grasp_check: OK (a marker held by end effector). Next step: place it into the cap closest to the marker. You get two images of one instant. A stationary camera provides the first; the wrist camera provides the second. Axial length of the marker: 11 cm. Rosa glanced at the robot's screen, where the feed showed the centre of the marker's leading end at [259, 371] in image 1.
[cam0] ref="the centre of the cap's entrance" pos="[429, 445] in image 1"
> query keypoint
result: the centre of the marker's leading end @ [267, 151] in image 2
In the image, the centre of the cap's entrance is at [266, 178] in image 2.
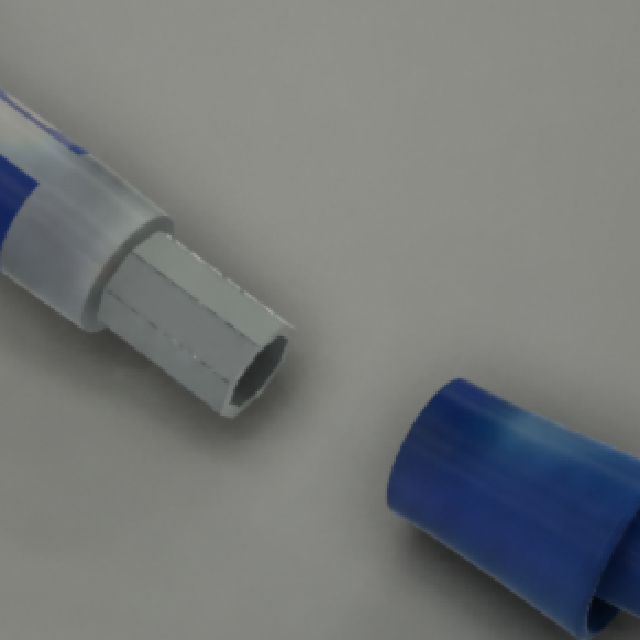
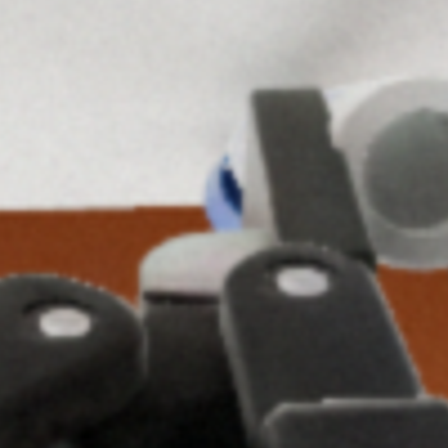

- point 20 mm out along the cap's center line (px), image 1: [274, 359]
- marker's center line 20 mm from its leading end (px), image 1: [121, 268]
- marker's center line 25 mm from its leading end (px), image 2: [291, 154]
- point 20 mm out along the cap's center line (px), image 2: [277, 160]
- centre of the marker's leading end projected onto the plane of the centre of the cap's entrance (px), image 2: [257, 170]
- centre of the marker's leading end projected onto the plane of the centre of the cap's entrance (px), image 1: [420, 463]
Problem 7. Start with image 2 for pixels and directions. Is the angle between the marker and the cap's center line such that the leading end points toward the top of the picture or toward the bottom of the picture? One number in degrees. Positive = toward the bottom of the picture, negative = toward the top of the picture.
-10
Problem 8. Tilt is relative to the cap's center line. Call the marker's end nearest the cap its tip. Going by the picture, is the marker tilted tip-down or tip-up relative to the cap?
tip-up
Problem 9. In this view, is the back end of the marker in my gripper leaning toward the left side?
No
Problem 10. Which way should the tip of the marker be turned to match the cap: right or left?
Right
